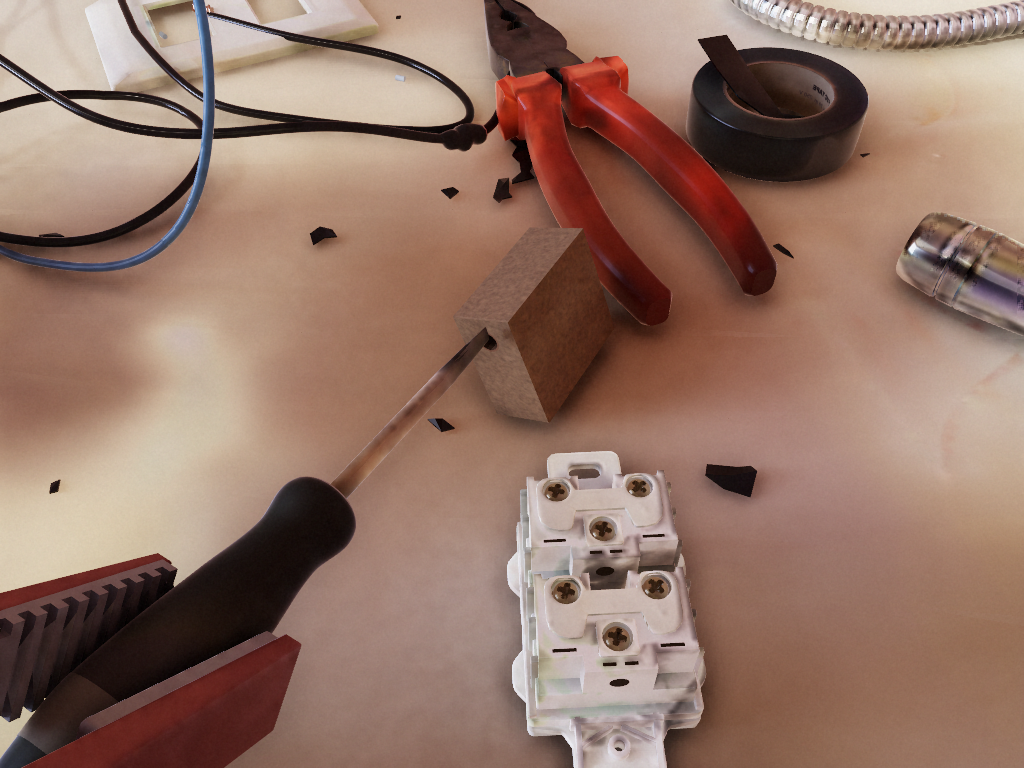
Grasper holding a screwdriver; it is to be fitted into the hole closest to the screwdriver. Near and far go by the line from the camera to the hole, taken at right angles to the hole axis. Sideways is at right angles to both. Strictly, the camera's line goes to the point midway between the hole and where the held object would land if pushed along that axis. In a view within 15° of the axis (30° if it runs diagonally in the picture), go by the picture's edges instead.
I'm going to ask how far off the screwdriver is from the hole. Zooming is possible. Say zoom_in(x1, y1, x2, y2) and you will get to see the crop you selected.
zoom_in(390, 270, 550, 430)
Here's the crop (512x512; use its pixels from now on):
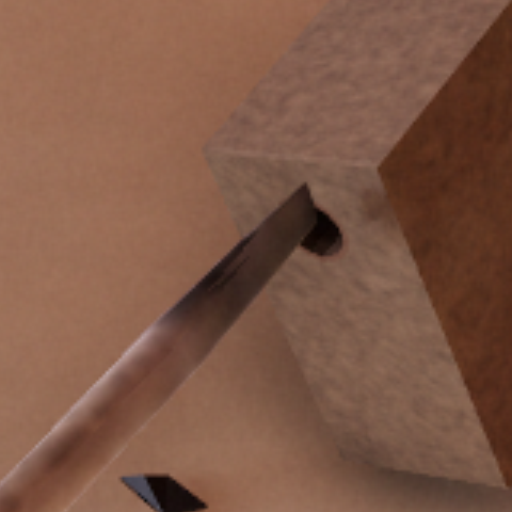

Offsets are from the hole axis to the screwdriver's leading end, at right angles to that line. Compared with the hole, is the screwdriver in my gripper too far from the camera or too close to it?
It's too close to the camera.

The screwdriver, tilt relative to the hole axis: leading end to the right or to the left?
Right

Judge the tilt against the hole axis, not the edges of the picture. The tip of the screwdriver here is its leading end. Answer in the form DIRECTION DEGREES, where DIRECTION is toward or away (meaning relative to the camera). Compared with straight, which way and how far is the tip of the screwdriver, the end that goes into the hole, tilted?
away 4.1

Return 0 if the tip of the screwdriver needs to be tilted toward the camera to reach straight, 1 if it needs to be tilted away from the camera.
0
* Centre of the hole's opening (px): x=312, y=229
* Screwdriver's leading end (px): x=310, y=202
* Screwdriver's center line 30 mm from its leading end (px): x=96, y=430
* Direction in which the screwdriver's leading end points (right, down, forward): [0.51, -0.60, 0.62]
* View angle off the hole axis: 54.7°
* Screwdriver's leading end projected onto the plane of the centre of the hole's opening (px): x=328, y=180
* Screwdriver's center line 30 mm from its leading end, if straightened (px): x=104, y=457
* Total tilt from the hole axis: 5.2°
